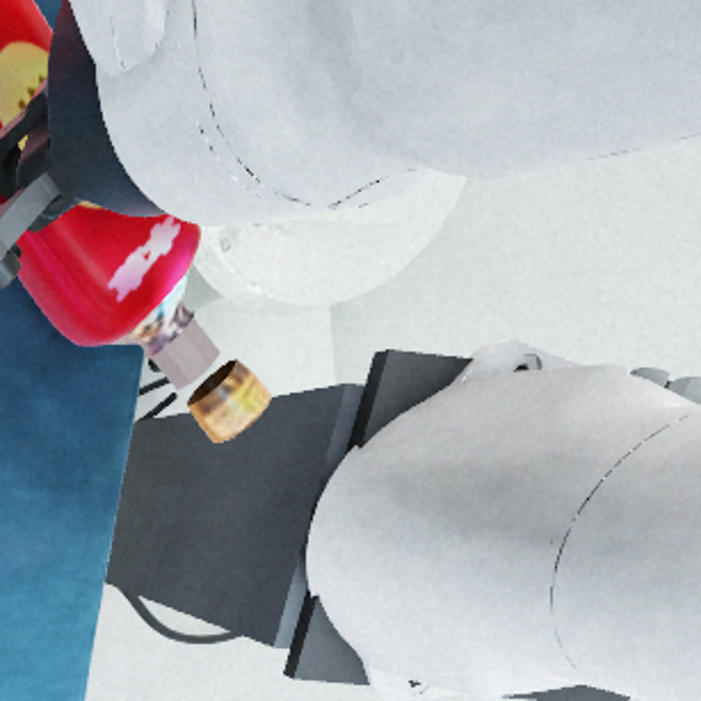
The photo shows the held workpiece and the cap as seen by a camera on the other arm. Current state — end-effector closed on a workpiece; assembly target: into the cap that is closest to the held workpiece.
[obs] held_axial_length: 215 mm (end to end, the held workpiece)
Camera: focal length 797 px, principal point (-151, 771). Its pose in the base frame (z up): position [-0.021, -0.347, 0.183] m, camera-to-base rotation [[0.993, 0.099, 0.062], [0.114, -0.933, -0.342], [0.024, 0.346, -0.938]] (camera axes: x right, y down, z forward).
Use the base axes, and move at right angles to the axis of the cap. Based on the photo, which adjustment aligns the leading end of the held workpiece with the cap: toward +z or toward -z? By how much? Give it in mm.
Unclear from this view: somewhere between 1 mm +z and 11 mm +z. A closer look or another angle would help.

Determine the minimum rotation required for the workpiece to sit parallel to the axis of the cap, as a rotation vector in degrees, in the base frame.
[-3, -4, 0]

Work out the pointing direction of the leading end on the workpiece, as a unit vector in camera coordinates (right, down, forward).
[0.73, 0.60, 0.32]

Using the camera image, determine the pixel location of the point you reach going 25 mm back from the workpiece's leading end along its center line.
(165, 329)

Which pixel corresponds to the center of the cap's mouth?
(211, 382)

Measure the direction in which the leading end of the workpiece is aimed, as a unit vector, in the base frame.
[0.81, -0.58, -0.08]

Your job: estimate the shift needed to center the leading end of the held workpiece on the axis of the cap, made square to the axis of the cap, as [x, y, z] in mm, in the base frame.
[0.1, 0.1, 3.2]

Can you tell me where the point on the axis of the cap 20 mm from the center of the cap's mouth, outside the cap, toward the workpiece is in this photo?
(185, 351)

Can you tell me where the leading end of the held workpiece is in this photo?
(197, 369)

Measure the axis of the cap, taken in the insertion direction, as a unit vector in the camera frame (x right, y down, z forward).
[0.74, 0.62, 0.25]

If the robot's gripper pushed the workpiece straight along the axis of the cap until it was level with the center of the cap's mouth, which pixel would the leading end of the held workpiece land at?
(208, 383)

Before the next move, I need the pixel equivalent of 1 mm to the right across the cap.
2.5

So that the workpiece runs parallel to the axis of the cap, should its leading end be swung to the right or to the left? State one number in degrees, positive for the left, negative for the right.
-2

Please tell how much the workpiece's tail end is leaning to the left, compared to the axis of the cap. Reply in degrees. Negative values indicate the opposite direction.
-2

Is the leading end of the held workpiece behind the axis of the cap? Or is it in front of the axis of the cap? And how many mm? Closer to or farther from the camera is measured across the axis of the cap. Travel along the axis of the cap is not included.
Can't tell exactly from this view: probably between 13 mm in front and 7 mm behind. A closer look or another angle would help.
